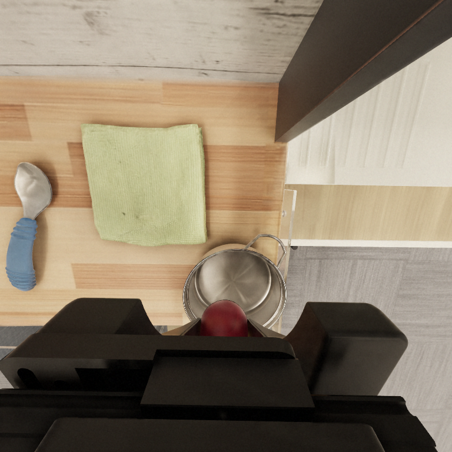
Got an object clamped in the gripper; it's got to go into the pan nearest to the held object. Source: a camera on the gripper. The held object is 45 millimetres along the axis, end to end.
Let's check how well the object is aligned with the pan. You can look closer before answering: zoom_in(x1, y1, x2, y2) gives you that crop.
zoom_in(100, 190, 330, 420)
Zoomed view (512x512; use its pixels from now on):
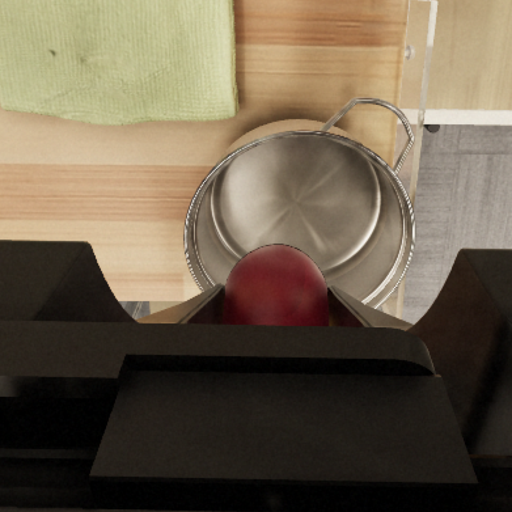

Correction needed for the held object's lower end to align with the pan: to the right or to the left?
right

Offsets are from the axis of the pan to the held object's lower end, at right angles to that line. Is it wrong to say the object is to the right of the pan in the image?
Yes

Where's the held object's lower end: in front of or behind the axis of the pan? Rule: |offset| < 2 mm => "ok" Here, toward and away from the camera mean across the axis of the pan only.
behind

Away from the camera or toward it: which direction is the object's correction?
Toward the camera.

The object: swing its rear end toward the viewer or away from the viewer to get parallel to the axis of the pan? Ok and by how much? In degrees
away, 13°

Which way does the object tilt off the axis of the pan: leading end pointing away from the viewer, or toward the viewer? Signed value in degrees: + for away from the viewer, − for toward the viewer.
13

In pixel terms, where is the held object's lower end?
(275, 296)

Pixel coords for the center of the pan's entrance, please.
(300, 241)

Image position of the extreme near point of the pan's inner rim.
(296, 135)

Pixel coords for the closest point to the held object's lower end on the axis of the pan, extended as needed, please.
(302, 260)

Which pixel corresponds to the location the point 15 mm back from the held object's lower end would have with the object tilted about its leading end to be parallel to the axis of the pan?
(275, 327)

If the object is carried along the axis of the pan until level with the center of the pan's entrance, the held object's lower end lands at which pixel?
(275, 275)
